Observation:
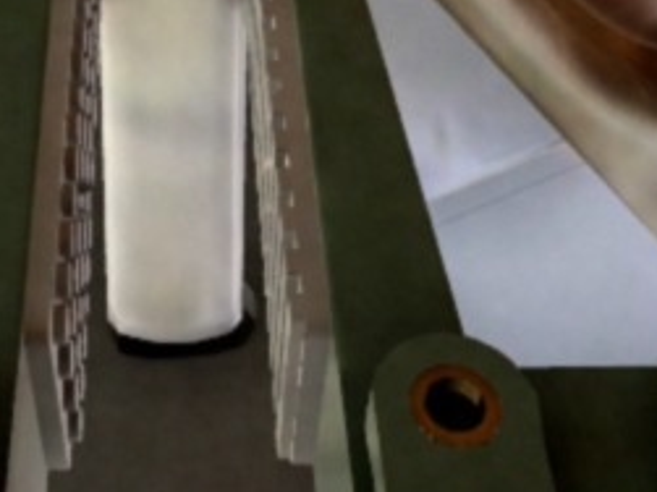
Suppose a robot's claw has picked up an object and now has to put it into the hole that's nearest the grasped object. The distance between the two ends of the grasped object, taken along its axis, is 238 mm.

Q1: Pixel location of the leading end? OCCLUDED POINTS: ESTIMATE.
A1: [174, 324]
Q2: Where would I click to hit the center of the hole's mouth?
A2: [181, 314]
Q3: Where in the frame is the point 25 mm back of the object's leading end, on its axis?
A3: [173, 231]
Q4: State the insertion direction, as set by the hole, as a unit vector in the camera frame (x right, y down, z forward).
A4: [0.14, 0.69, 0.71]
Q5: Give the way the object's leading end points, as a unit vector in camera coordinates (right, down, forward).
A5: [0.02, 0.74, 0.67]
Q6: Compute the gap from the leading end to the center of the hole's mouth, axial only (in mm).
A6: 11
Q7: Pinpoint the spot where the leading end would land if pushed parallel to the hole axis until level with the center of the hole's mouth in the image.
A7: [182, 355]
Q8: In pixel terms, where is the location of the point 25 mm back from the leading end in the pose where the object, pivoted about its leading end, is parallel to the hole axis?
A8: [154, 239]
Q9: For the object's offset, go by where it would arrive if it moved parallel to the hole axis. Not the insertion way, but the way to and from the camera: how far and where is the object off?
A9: 8 mm too close to the camera
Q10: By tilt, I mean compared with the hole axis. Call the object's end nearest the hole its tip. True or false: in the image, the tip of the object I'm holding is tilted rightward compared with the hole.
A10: False
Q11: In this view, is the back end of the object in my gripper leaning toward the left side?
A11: No
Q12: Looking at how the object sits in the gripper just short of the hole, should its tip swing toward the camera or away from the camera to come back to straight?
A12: Its tip should swing 2° away from the camera.
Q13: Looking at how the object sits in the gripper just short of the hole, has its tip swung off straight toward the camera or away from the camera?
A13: Its tip has swung 2° toward the camera.
